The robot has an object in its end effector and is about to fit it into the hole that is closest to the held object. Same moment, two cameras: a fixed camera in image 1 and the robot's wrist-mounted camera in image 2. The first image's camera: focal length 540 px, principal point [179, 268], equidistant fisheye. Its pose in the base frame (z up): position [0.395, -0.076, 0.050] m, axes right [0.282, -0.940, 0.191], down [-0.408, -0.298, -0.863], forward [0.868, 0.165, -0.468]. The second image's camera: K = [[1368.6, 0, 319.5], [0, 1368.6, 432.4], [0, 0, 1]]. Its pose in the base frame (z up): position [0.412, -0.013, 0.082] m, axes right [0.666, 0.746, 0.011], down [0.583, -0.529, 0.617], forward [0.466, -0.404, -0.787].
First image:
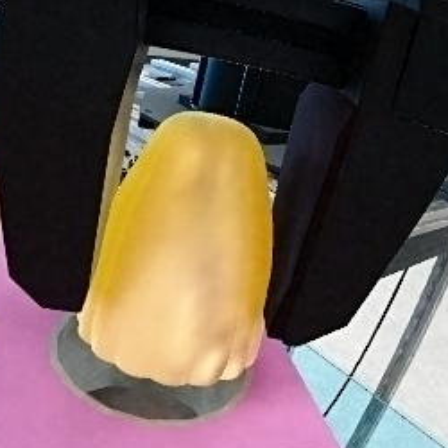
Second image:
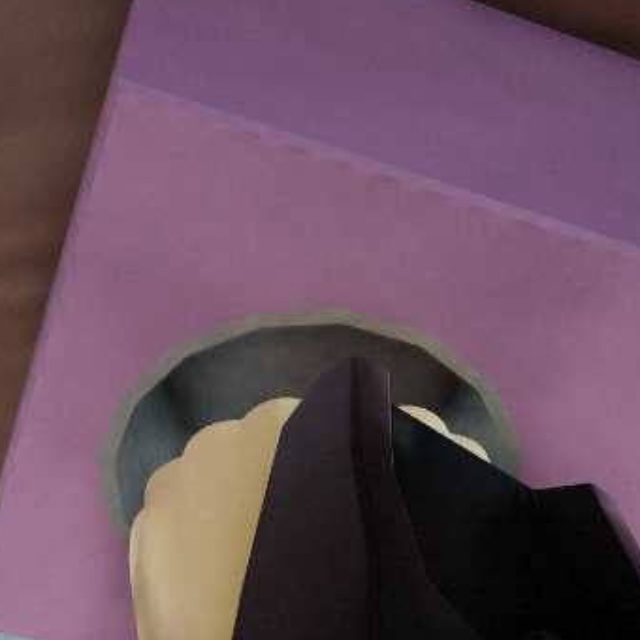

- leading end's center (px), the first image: [168, 334]
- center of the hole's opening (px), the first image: [153, 351]
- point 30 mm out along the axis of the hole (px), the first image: [189, 184]
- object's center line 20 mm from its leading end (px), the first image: [192, 223]
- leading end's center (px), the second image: [321, 534]
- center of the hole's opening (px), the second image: [311, 488]
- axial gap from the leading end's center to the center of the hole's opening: 2.5 mm
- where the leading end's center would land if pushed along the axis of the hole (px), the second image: [321, 514]
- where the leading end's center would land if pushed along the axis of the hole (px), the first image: [165, 345]

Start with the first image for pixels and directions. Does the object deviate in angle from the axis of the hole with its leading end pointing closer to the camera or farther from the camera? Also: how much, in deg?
5° closer

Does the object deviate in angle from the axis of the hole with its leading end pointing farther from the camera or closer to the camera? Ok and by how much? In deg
5° closer

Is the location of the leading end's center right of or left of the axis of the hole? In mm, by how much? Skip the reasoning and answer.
1.8 mm right

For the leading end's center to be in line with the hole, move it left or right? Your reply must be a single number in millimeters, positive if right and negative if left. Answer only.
-1.8

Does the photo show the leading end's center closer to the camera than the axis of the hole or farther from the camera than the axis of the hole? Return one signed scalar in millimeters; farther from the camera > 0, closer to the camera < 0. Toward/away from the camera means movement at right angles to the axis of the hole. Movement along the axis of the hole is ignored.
2.3

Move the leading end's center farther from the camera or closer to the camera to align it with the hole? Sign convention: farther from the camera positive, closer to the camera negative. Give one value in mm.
-2.3
